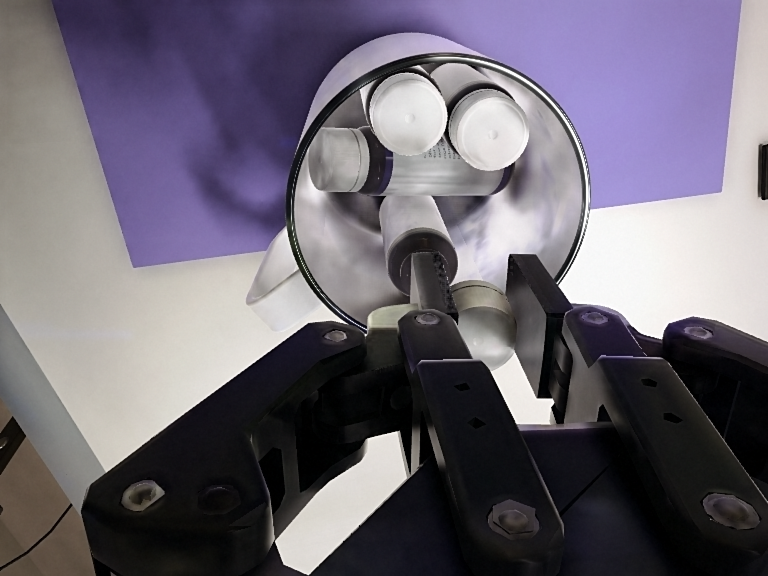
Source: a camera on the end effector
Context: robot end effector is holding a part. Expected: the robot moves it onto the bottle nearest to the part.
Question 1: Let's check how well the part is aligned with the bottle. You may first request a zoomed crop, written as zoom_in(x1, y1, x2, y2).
zoom_in(360, 170, 550, 360)
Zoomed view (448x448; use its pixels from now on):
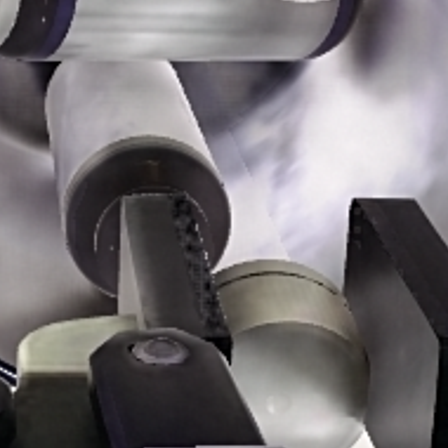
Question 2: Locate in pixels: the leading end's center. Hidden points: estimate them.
[259, 340]
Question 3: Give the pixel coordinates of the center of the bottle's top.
[155, 252]
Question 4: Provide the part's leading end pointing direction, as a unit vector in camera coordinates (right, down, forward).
[-0.04, -0.48, 0.87]
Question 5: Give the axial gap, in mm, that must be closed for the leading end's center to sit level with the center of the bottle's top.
35.3 mm
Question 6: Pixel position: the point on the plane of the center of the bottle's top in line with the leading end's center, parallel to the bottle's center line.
[214, 223]
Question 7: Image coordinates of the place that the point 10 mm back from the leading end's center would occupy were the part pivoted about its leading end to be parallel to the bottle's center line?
[275, 381]
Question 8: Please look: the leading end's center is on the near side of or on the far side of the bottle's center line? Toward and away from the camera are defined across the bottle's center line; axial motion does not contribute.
Near side
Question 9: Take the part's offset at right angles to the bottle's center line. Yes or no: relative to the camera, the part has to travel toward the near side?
No
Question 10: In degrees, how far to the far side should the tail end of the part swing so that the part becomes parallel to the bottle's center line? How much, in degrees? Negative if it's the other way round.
-4
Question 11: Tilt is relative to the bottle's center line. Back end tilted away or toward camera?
away
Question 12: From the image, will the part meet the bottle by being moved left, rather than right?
Yes
